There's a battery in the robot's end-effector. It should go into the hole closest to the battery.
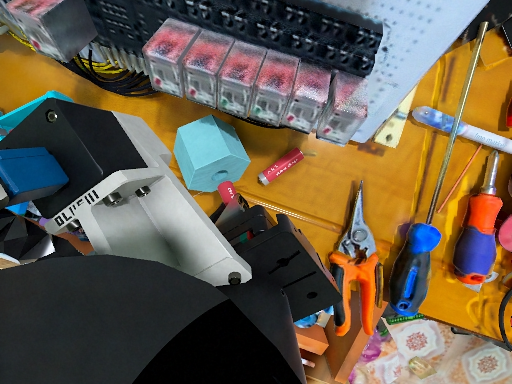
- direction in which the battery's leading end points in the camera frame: [-0.43, -0.85, 0.31]
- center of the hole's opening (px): (219, 175)
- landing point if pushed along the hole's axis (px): (222, 179)
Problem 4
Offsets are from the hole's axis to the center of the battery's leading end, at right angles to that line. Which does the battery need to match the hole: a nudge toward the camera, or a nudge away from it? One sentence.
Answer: It needs a nudge toward the camera.
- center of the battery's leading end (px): (224, 184)
